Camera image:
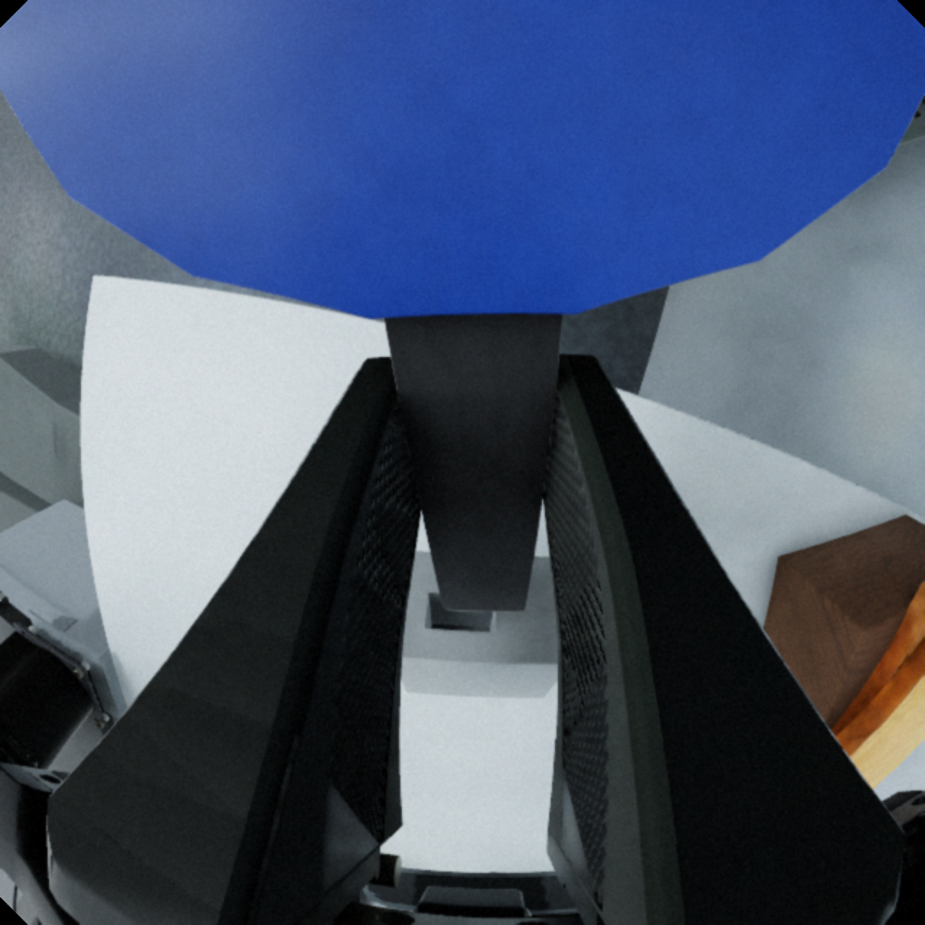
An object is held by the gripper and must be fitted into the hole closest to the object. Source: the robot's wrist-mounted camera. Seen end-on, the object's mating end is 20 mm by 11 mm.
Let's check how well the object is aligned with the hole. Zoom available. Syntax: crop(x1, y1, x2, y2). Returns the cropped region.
crop(360, 430, 640, 710)
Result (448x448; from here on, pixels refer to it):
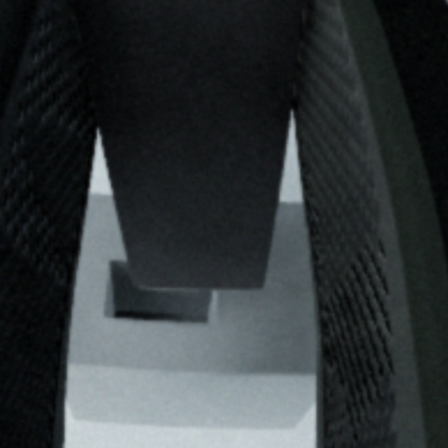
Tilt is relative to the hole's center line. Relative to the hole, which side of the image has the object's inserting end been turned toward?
Right
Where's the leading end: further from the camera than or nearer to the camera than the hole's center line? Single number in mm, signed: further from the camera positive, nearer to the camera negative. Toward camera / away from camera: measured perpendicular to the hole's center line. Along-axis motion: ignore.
-4.9
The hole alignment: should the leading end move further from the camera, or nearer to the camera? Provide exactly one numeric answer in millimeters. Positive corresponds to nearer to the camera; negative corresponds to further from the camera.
-4.9
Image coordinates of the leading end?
(200, 277)
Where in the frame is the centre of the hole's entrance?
(162, 291)
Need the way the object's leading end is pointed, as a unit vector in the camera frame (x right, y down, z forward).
[0.06, 0.68, 0.73]
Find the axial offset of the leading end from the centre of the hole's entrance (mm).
17.8 mm
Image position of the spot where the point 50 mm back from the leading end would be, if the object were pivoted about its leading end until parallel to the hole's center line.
(228, 72)
